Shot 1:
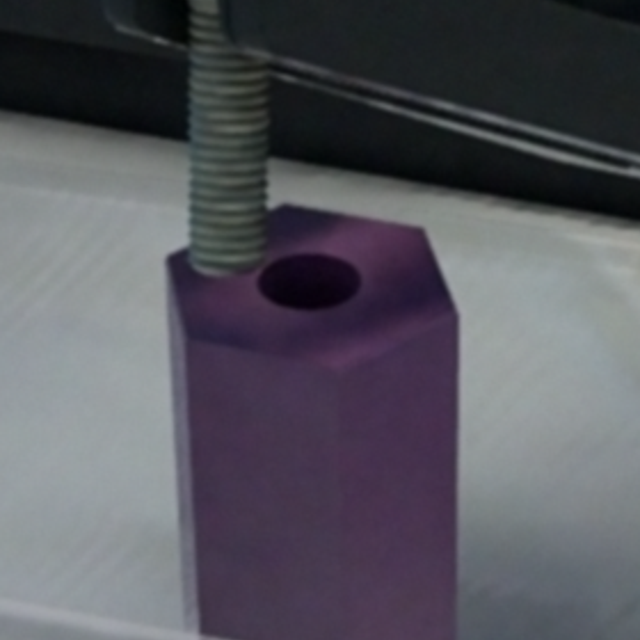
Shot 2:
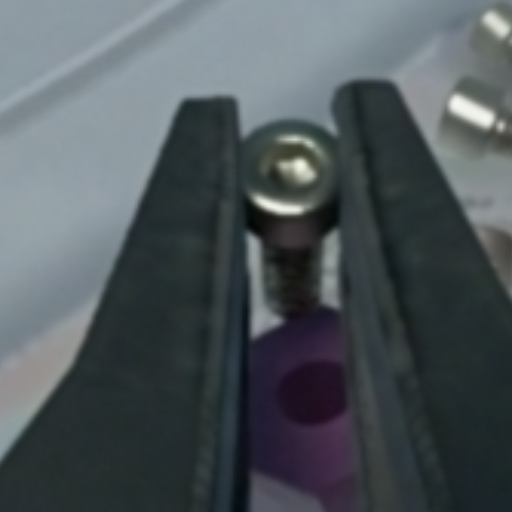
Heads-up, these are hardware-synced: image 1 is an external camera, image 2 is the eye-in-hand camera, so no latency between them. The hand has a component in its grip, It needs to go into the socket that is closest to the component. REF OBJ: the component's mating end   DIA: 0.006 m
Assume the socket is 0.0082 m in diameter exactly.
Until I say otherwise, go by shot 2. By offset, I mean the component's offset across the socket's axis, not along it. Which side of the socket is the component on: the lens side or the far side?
the far side
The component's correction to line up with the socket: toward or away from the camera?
Toward
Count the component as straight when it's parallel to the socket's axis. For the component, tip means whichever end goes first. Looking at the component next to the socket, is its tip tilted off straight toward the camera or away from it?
Its tip is tilted off away from the camera.
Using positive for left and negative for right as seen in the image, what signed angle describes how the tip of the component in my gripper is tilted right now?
8.3°
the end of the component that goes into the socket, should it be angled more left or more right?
right
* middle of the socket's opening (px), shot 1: [309, 281]
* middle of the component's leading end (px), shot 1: [227, 268]
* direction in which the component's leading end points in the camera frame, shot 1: [-0.01, 0.99, 0.17]
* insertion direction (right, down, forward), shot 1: [0.02, 0.88, 0.48]
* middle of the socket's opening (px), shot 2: [316, 392]
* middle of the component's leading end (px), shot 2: [292, 296]
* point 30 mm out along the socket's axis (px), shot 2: [233, 201]
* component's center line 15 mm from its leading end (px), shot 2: [291, 230]
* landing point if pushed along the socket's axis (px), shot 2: [305, 326]
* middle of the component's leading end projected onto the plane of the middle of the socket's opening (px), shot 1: [230, 329]
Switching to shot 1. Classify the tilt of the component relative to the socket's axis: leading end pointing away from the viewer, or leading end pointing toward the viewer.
toward
